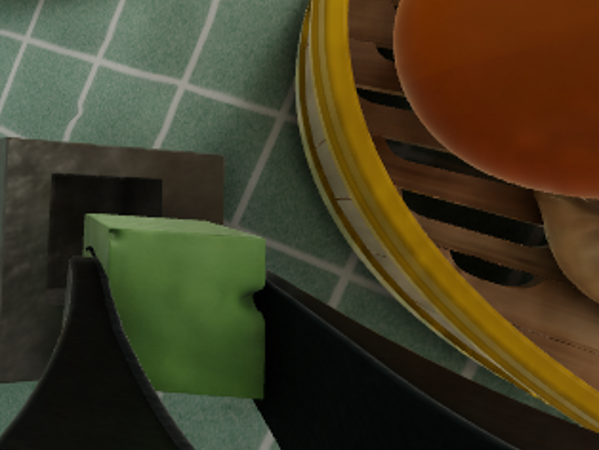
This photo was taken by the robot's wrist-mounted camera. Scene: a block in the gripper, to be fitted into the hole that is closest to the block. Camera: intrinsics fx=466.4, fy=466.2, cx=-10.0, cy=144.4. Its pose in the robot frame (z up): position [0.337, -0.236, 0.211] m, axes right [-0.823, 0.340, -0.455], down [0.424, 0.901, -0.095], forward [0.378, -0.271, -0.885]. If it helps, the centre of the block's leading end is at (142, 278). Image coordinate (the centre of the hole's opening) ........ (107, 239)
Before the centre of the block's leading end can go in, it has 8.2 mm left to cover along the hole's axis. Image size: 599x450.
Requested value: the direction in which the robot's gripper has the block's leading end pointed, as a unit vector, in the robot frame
[0.39, -0.22, -0.89]
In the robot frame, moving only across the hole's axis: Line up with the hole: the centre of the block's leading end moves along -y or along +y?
-y
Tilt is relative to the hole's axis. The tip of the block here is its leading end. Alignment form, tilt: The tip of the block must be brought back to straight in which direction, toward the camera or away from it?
The tip must be brought back 17° toward the camera.
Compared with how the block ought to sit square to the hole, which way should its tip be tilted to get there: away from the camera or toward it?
Toward it
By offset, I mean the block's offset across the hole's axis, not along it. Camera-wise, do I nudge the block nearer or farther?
nearer
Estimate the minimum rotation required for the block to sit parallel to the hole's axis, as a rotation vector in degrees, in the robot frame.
[-7, -16, 1]
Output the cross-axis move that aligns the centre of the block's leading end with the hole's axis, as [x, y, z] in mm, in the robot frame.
[0.0, -10.5, 4.6]
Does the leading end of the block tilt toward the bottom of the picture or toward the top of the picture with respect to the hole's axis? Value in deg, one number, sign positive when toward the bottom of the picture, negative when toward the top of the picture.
-6
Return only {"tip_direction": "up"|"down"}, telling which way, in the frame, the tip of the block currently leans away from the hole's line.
{"tip_direction": "up"}
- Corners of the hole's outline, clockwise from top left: (51, 172), (163, 178), (160, 302), (45, 306)
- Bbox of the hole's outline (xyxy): [45, 172, 163, 306]
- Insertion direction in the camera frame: [-0.29, 0.05, 0.96]
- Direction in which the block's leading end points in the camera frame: [0.01, 0.05, 1.00]
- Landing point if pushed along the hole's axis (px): (126, 272)
